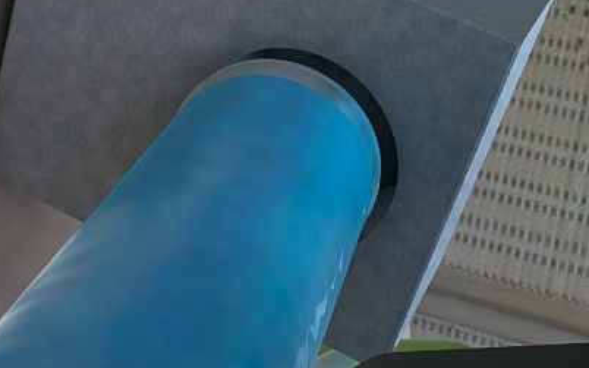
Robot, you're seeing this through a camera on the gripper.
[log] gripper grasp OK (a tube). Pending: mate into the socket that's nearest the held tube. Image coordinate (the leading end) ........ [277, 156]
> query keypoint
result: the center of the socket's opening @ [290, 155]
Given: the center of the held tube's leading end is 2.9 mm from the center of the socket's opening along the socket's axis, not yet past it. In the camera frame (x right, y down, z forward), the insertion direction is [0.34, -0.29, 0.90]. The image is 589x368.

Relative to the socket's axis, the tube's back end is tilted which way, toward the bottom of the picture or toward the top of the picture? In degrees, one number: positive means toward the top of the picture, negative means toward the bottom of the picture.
-4
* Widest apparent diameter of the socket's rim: 222 px
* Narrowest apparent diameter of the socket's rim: 193 px
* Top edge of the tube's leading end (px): [274, 56]
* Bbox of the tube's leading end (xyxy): [176, 56, 381, 249]
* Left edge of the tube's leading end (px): [176, 149]
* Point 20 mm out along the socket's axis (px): [255, 189]
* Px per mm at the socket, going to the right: 4.3
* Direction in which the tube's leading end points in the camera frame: [0.21, -0.36, 0.91]
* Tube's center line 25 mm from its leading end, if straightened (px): [230, 200]
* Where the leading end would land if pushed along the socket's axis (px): [282, 151]
